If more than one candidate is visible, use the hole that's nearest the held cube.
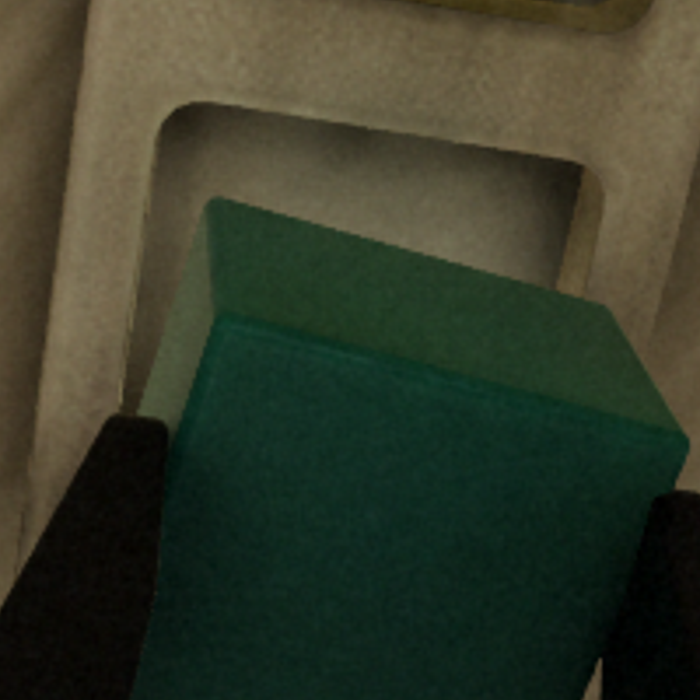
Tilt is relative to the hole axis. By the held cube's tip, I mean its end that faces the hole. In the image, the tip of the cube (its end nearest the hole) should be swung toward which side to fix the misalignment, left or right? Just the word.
right
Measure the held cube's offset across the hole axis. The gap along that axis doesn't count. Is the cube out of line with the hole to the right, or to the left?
left
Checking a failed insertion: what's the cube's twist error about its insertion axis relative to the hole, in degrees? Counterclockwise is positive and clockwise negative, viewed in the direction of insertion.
-8°
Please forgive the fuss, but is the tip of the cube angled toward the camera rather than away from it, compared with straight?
Yes
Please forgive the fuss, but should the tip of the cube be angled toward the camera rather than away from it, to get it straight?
No
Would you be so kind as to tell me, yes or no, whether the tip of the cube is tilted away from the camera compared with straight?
No
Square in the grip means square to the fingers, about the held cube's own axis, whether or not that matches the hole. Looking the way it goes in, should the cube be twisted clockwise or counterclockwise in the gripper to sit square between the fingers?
It should be twisted counterclockwise in the gripper.
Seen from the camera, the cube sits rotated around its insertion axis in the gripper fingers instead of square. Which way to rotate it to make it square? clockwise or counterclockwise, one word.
counterclockwise
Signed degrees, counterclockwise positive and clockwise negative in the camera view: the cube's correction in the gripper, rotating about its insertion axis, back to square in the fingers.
8°
